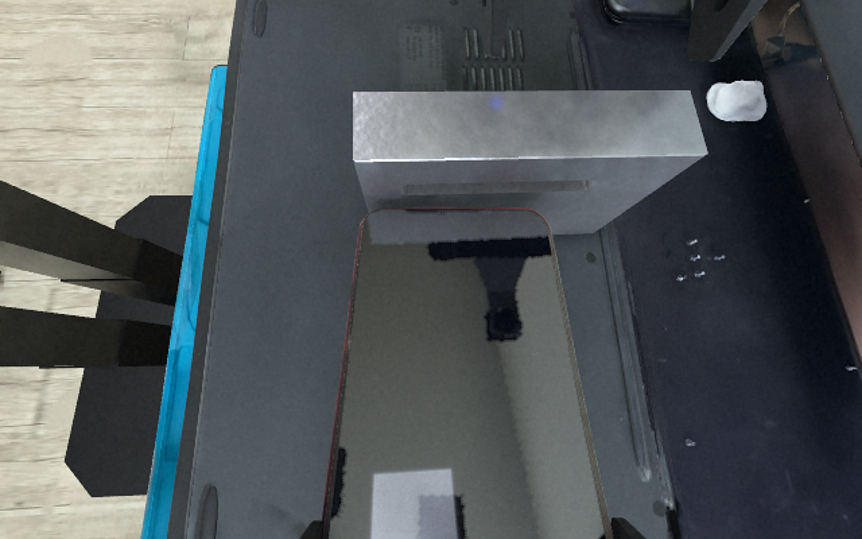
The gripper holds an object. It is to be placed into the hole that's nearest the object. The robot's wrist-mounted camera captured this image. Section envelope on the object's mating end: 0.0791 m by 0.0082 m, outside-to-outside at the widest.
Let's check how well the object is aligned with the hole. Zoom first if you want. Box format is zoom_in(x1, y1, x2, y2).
zoom_in(150, 29, 660, 539)
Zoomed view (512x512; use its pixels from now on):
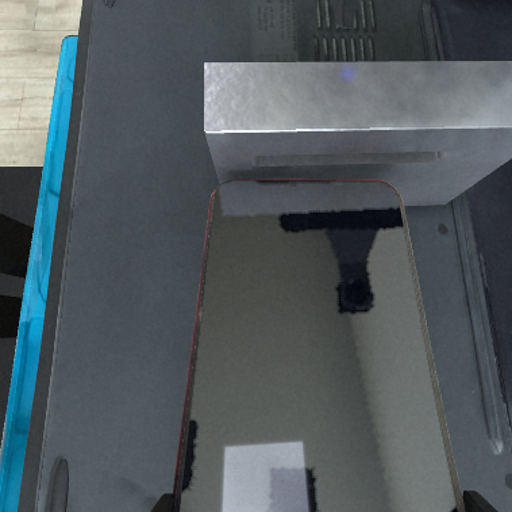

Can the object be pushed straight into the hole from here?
Not yet. Swing the object's back end 14° farther from the camera, pivoting on its leading end. Shift the object 20 mm right and 4 mm closer to the camera. Then guide it straight in.

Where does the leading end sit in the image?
(305, 181)

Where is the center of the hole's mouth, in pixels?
(350, 159)

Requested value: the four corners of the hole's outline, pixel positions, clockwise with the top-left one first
(252, 155), (451, 151), (439, 162), (253, 166)

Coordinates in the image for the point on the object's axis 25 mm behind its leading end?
(308, 232)

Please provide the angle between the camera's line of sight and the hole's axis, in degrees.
64

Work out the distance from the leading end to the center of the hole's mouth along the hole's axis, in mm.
6

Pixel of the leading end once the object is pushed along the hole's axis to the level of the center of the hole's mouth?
(304, 169)
